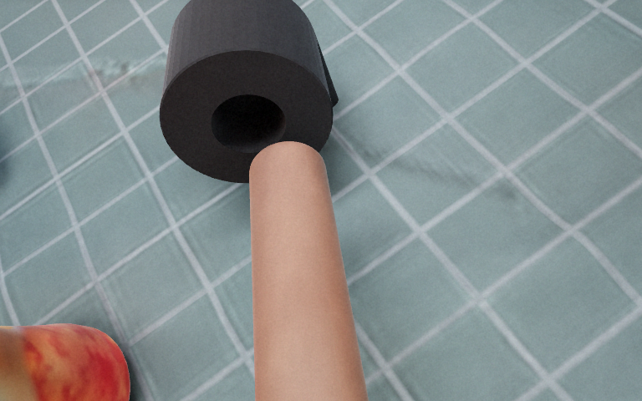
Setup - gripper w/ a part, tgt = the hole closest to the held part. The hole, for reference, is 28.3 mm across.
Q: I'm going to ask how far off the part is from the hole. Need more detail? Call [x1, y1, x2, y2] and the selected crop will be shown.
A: [70, 21, 450, 401]
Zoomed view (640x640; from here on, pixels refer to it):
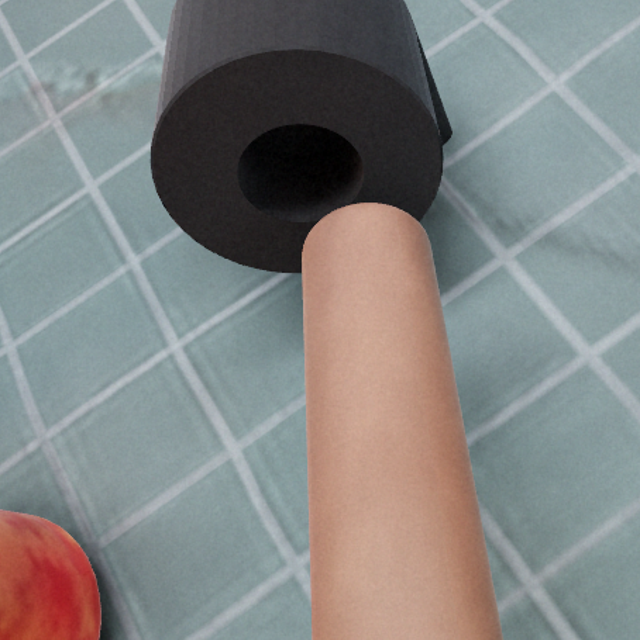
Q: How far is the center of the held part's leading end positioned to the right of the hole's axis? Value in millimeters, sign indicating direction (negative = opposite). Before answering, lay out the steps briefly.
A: Leading end at (365, 244), hole at (301, 175)
Gap along the axis ≈ 24.5 mm
Pushed straight in, it lands at (356, 169)
Its miss has a component of 55.8 px to the right
Scale that way ≈ 4.44 px/mm
Offset = 55.8 / 4.44 = 12.6 mm
Answer: 12.6
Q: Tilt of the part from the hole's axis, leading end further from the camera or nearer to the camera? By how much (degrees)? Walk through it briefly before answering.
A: Leading end at (365, 244)
50 mm back along its center line: (387, 448)
If it were straight, that would be at (390, 453)
The difference has a component of 4.8 px nearer to the camera
At about 3.15 px/mm, that's 4.8 / 3.15 = 1.5 mm
Its back end leans asin(1.5 / 50) = 2° that way, so its leading end points further from the camera
Answer: 2 degrees further
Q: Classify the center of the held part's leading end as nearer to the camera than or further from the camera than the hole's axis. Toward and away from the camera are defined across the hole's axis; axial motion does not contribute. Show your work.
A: Leading end at (365, 244), hole at (301, 175)
Gap along the axis ≈ 24.5 mm
Pushed straight in, it lands at (356, 169)
Its miss has a component of 3.0 px nearer to the camera
Scale that way ≈ 3.46 px/mm
Offset = 3.0 / 3.46 = 0.9 mm
Answer: nearer
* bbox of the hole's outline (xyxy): [237, 124, 363, 221]
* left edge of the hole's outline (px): (237, 180)
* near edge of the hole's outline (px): (295, 124)
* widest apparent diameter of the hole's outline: 126 px
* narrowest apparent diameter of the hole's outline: 97 px
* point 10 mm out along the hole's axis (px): (302, 205)
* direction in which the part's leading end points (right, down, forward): [-0.12, -0.73, 0.68]
